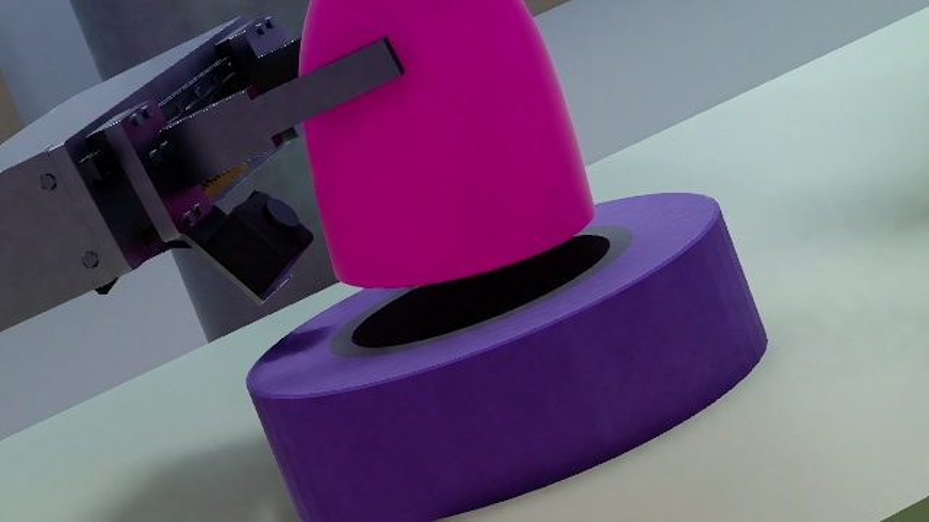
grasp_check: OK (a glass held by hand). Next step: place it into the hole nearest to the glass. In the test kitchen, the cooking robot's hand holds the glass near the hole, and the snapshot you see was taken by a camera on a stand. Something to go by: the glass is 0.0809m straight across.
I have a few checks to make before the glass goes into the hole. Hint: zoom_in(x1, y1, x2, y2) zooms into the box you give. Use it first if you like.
zoom_in(230, 0, 670, 440)
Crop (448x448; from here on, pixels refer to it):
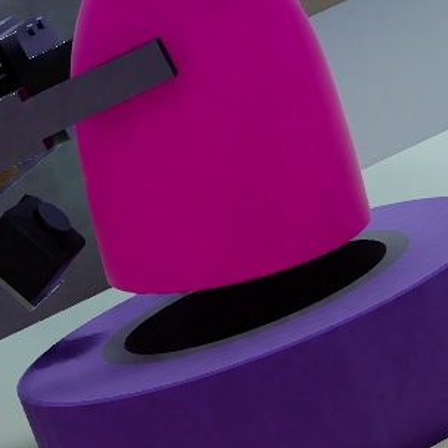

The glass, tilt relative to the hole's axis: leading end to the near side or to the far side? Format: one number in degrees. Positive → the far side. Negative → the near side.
3

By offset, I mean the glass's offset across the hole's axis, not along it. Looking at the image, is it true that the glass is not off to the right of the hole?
No

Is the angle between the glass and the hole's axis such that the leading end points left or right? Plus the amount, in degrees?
Left, 7°
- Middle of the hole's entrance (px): (255, 295)
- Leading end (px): (239, 247)
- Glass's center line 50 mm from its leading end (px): (199, 87)
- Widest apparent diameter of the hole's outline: 280 px
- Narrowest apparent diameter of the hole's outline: 59 px
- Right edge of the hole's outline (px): (386, 245)
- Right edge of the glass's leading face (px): (371, 213)
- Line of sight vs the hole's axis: 78°
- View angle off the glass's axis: 76°
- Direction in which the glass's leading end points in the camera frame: [0.24, 0.94, 0.25]
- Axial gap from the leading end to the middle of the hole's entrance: 15.5 mm
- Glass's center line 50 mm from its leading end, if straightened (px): (179, 91)
